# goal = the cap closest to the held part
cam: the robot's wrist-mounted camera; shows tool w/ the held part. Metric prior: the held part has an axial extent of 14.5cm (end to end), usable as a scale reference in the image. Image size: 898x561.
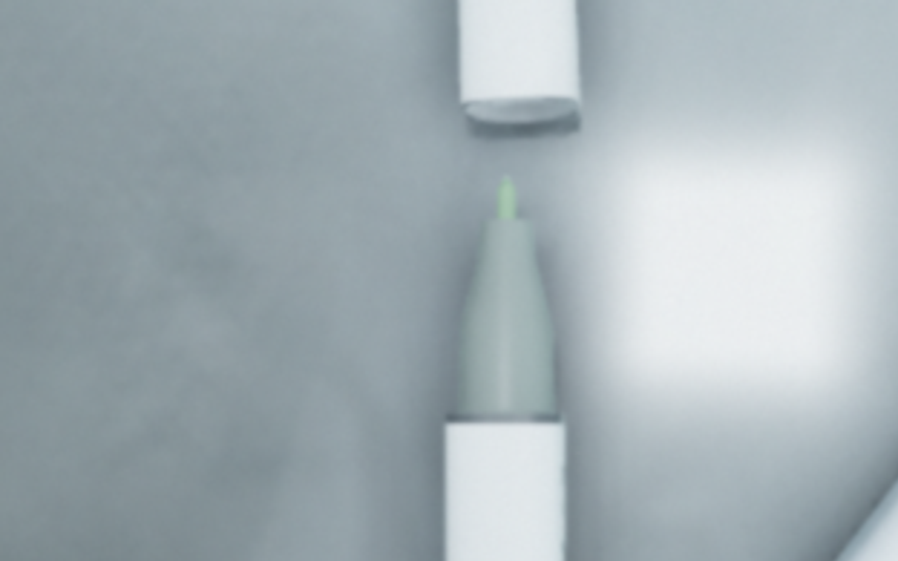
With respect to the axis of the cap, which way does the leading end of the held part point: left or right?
Right
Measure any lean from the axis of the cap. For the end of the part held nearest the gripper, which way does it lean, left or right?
left
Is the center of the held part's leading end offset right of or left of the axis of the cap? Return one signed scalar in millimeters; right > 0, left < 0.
-2.1
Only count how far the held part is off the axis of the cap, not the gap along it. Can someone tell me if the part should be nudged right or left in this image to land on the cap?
It should be nudged right.
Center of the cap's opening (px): (521, 112)
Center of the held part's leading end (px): (506, 174)
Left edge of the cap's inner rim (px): (470, 113)
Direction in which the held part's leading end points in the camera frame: [0.00, -1.00, -0.05]
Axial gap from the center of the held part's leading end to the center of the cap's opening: 7.6 mm
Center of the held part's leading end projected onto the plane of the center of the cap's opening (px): (504, 111)
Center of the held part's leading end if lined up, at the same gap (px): (523, 174)
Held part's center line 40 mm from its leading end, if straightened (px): (517, 496)
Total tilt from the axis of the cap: 2°
